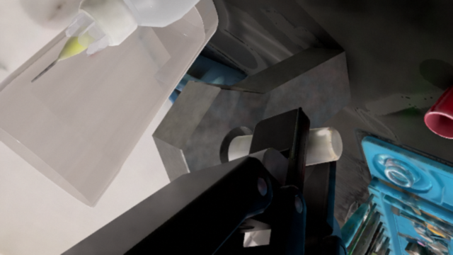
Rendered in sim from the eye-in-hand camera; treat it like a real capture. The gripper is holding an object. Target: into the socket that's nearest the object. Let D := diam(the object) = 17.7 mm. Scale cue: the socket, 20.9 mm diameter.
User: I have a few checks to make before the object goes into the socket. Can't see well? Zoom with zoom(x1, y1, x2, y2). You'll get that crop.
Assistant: zoom(170, 45, 380, 255)
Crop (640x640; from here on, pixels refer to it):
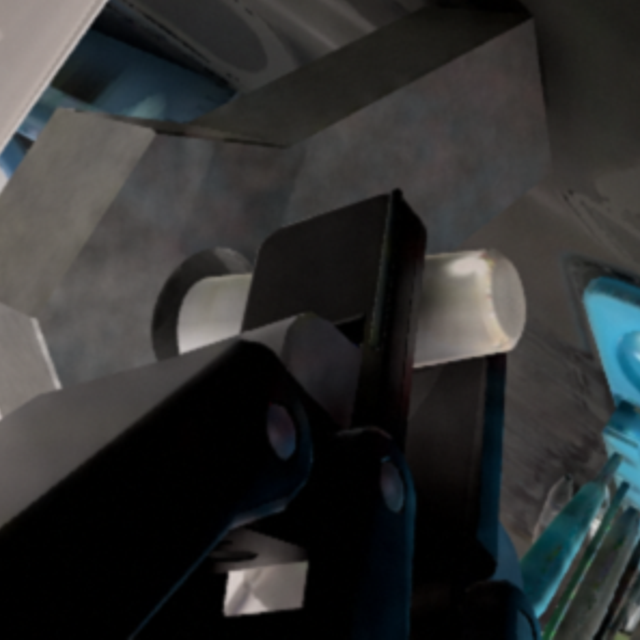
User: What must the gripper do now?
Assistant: Swing the object's tail end 24 degrees toward the bottom of the picture and 6 degrees nearer to the camera, pivoting on its leading end. Shift the object 2.6 mm toward the top of the picture and 1.1 mm further from the camera. Then guide it straight in.
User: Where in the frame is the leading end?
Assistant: (214, 339)
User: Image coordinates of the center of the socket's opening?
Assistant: (208, 317)
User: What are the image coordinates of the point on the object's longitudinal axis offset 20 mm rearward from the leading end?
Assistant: (334, 323)
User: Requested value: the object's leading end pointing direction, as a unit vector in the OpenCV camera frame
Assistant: [-0.77, 0.16, 0.62]
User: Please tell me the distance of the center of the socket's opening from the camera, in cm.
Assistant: 17.6 cm
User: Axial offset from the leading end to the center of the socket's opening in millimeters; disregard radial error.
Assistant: 4.2 mm
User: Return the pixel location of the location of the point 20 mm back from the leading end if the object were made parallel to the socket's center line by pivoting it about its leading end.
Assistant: (311, 381)
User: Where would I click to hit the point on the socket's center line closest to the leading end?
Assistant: (227, 325)
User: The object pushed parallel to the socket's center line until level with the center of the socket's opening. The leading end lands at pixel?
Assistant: (196, 332)
